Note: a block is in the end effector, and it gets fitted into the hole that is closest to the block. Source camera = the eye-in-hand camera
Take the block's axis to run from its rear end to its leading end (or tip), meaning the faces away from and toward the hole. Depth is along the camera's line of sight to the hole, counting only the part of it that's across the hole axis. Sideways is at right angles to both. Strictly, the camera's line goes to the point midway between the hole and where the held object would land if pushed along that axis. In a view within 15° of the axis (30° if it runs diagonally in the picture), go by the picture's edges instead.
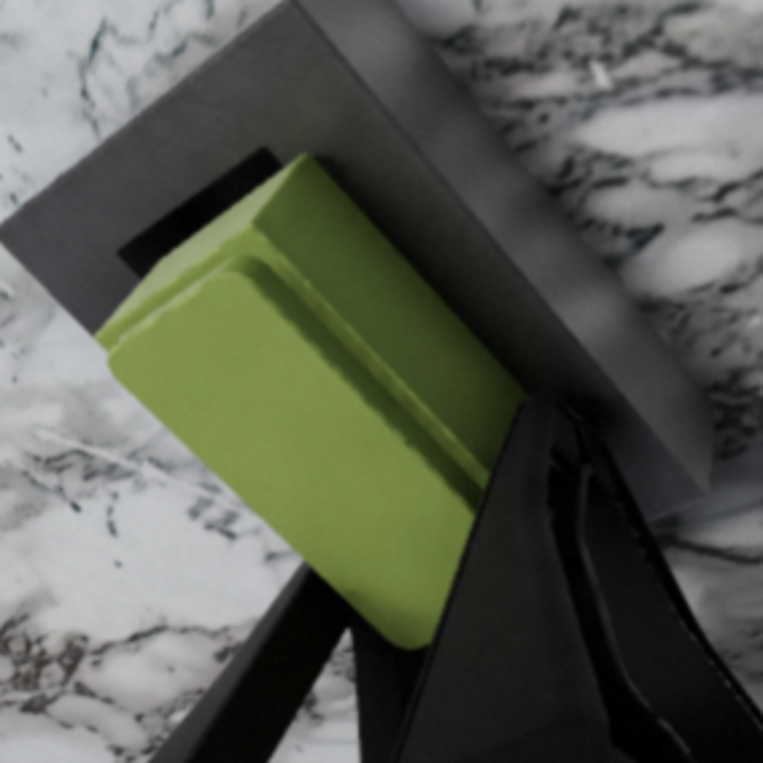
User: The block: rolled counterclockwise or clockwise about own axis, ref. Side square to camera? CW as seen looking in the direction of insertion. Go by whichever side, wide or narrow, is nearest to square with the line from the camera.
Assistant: Clockwise
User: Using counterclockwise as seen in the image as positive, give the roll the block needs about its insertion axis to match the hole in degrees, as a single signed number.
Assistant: -2
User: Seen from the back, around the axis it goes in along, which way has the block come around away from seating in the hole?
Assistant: Counterclockwise
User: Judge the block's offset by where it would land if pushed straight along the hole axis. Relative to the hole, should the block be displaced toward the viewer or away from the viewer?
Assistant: Away from the viewer
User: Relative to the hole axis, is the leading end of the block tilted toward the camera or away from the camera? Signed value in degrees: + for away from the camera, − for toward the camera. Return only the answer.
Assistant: 0
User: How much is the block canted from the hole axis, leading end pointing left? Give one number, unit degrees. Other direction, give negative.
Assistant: 0
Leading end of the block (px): [381, 367]
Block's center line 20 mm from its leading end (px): [335, 462]
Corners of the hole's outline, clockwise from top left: [114, 252], [264, 144], [549, 472], [391, 543]
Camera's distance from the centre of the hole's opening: 17.1 cm
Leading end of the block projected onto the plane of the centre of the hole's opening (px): [385, 360]
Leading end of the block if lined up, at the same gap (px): [329, 370]
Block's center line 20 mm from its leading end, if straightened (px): [334, 461]
